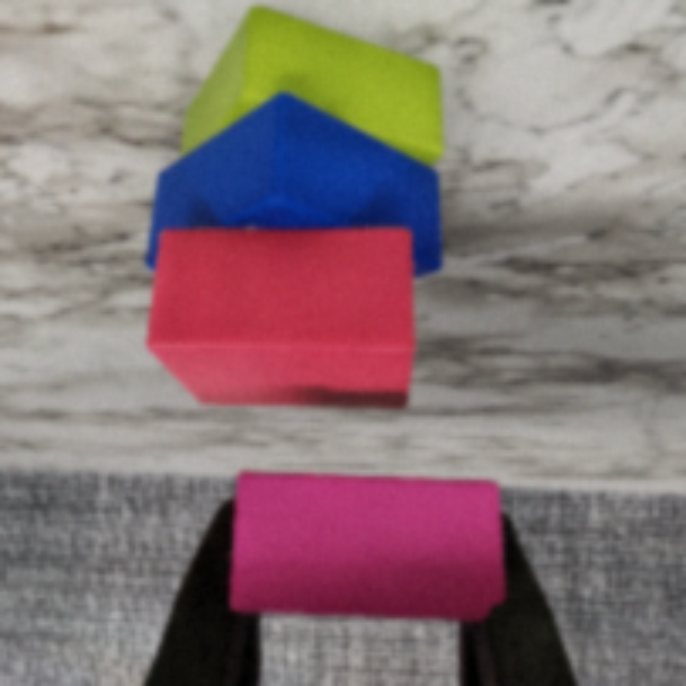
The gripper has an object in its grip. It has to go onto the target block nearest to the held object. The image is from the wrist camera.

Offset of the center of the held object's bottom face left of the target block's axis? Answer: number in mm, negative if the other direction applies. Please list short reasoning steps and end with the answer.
Leading end at [359, 483], target block at [290, 383]
Gap along the axis ≈ 10.7 mm
Pushed straight on, it lands at [360, 401]
Its miss has a component of 69.6 px right
Scale that way ≈ 7.56 px/mm
Offset = 69.6 / 7.56 = 9.2 mm
Answer: -9.2

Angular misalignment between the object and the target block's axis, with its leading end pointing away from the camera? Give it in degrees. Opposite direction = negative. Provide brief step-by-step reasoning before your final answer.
If it were straight, the object would be seen about 83° from end-on
It's seen about 87° from end-on
Its rear end leans 87 - 83 = 4° away from the camera, so its leading end points toward the camera
Answer: -4

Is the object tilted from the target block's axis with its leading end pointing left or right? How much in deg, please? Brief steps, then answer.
Leading end at [359, 483]
10 mm back along its center line: [358, 566]
If it were straight, that would be at [358, 566]
The difference has a component of 0.4 px right
At about 7.96 px/mm, that's 0.4 / 7.96 = 0.1 mm
Its rear end leans asin(0.1 / 10) = 1° that way, so its leading end points left
Answer: Left, 1°

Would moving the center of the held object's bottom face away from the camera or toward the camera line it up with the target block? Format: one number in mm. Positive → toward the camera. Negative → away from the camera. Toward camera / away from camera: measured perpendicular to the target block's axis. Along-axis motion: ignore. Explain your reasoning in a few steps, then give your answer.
Leading end at [359, 483], target block at [290, 383]
Gap along the axis ≈ 10.7 mm
Pushed straight on, it lands at [360, 401]
Its miss has a component of 15.4 px away from the camera
Scale that way ≈ 1.77 px/mm
Offset = 15.4 / 1.77 = 8.7 mm
Answer: 8.7

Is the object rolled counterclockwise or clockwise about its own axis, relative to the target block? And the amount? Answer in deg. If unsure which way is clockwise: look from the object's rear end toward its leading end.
Clockwise, 6°

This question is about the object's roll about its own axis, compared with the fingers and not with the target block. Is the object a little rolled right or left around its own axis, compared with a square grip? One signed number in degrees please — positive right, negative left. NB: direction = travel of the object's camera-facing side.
6
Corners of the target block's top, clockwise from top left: [141, 348], [416, 352], [409, 410], [198, 406]
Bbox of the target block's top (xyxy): [141, 348, 416, 410]
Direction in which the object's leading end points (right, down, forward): [0.04, -0.93, 0.37]
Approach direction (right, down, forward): [0.04, -0.90, 0.43]
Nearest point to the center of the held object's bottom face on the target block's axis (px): [286, 470]
